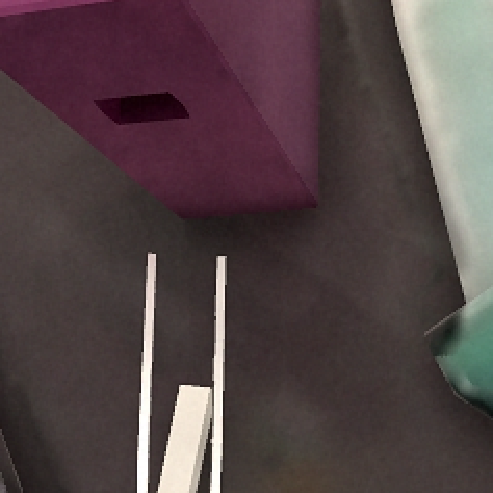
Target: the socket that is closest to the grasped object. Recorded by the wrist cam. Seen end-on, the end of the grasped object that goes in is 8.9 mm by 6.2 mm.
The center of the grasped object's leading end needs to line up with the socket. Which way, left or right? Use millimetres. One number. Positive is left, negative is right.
6
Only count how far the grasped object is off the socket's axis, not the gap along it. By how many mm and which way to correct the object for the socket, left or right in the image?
6 mm left
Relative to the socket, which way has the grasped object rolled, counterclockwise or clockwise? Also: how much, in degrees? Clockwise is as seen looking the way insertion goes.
clockwise, 20°
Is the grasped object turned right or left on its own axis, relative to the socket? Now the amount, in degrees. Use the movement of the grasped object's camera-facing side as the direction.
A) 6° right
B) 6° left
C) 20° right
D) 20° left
C
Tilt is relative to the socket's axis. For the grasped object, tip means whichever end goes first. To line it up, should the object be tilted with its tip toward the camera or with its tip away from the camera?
Tilt it 14° with its tip toward the camera.
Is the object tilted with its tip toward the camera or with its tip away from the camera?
It's tilted 14° with its tip away from the camera.
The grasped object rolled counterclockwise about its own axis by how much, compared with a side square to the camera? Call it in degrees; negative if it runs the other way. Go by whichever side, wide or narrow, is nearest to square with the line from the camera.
0
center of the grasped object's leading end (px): (186, 256)
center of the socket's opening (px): (142, 109)
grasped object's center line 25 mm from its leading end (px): (179, 469)
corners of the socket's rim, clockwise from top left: (89, 100), (171, 91), (193, 117), (116, 124)
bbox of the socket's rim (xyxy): [89, 91, 193, 124]
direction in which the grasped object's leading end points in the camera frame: [0.01, -0.92, 0.38]
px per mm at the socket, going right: 8.5
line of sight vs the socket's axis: 67°
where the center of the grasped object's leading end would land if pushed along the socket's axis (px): (191, 112)
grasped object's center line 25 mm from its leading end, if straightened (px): (178, 476)
